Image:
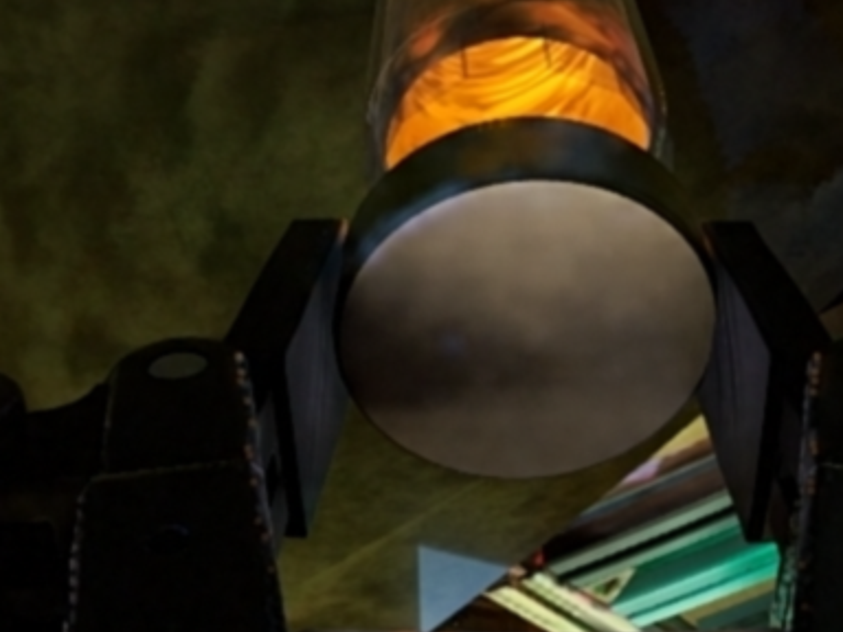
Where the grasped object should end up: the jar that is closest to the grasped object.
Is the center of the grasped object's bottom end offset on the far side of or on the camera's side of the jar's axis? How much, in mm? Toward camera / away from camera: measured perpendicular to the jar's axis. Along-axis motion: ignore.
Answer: far side, 4.6 mm

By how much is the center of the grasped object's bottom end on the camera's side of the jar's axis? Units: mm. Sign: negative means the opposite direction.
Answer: -4.6

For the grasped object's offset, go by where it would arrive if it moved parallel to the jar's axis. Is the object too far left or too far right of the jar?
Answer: left

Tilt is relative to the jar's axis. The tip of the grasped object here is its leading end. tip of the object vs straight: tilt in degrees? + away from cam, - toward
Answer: +9°

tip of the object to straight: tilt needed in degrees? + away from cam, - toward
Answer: -9°

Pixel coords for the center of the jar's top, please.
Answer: (522, 193)

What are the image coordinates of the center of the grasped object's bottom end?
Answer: (524, 281)

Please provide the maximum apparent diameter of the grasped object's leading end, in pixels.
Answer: 367 px

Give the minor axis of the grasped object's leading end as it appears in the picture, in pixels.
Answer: 300 px

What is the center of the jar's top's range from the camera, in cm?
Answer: 12.9 cm

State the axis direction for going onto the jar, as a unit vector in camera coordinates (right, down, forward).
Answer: [-0.04, -0.69, 0.73]

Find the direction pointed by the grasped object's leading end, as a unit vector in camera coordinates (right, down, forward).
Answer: [-0.03, -0.57, 0.82]

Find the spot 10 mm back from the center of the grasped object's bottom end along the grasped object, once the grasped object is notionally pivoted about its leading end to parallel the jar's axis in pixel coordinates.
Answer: (531, 343)

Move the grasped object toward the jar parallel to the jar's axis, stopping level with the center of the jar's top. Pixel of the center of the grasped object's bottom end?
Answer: (516, 220)
